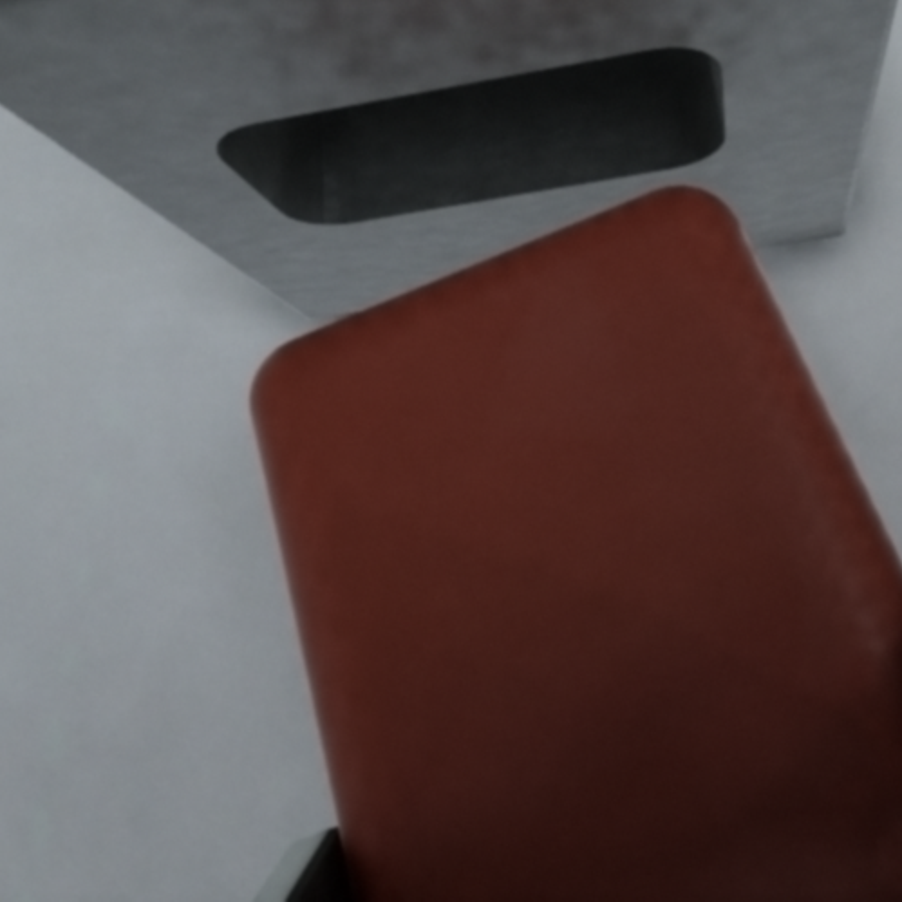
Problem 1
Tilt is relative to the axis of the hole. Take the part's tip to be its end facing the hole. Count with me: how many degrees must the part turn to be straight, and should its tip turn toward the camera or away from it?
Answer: 7 degrees, toward the camera.
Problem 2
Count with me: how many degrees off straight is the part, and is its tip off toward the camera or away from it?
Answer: 7 degrees, away from the camera.
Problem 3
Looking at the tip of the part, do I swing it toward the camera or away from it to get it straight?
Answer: Toward
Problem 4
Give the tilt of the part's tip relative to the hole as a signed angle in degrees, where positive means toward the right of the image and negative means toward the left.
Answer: -13°
